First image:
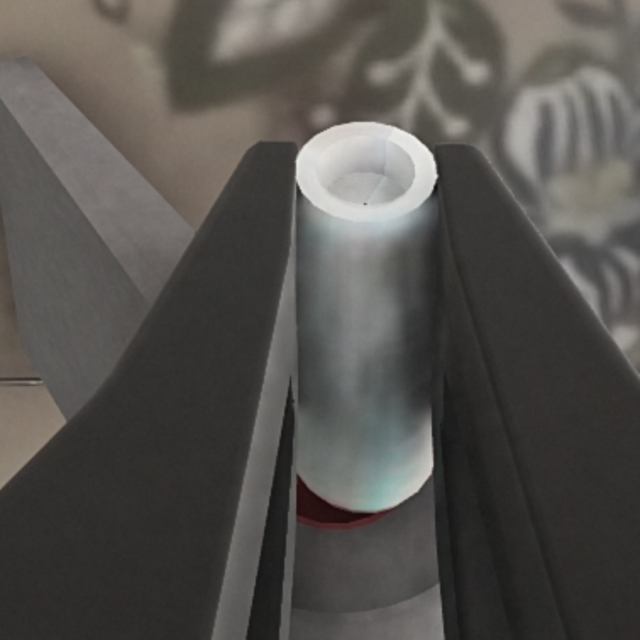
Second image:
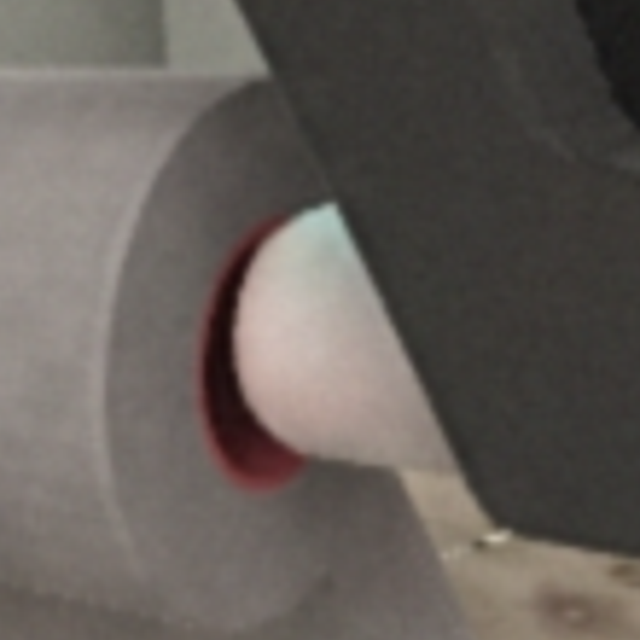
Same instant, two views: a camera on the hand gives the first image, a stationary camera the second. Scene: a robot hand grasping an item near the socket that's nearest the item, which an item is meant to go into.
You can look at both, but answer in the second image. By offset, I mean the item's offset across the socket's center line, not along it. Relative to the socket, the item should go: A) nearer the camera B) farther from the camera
B
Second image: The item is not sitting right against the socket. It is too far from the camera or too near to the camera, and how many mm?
Too near to the camera, by 3 mm.
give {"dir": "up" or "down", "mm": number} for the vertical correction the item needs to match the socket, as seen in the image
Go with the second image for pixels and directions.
{"dir": "down", "mm": 1}
